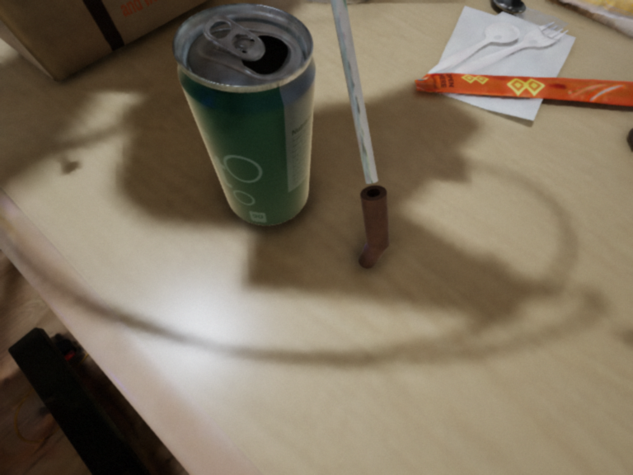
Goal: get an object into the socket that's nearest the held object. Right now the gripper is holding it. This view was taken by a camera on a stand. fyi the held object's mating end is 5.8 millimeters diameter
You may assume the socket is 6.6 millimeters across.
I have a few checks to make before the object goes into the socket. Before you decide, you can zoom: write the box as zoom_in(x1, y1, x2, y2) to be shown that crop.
zoom_in(310, 100, 420, 210)
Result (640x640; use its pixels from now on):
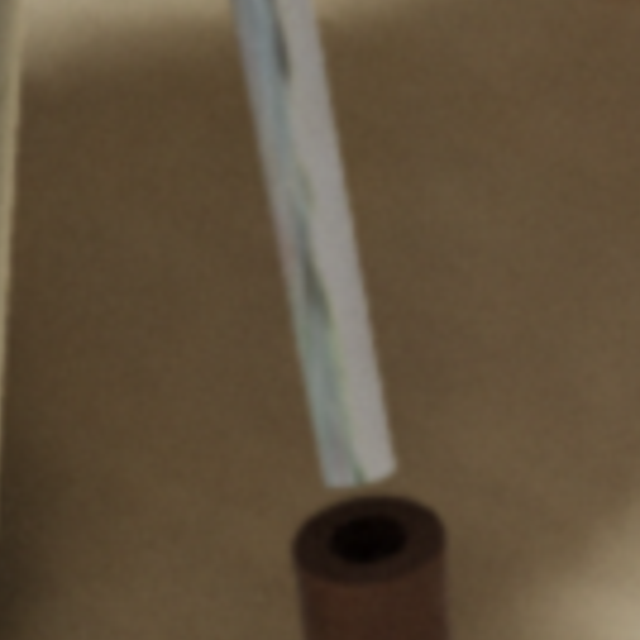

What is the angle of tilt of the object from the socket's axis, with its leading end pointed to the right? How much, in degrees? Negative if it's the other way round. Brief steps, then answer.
Leading end at (359, 475)
30 mm back along its center line: (288, 93)
If it were straight, that would be at (325, 117)
The difference has a component of 35.9 px to the left
At about 14.02 px/mm, that's 35.9 / 14.02 = 2.6 mm
Its tail end leans asin(2.6 / 30) = 5° that way, so its leading end points to the right
So: 5

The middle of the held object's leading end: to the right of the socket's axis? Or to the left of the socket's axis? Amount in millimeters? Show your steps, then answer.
Leading end at (359, 475), socket at (368, 539)
Gap along the axis ≈ 6.4 mm
Pushed straight in, it lands at (365, 538)
Its miss has a component of 2.9 px to the left
Scale that way ≈ 12.0 px/mm
Offset = 2.9 / 12.0 = 0.2 mm
So: left, 0.2 mm

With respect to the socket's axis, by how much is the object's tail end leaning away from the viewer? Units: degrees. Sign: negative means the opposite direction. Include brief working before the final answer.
If it were straight, the object would be seen about 56° from end-on
It's seen about 76° from end-on
Its tail end leans 76 - 56 = 20° away from the viewer, so its leading end points toward the viewer
So: 20
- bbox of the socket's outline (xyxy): [328, 516, 407, 563]
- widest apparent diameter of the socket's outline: 79 px
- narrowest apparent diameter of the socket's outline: 46 px
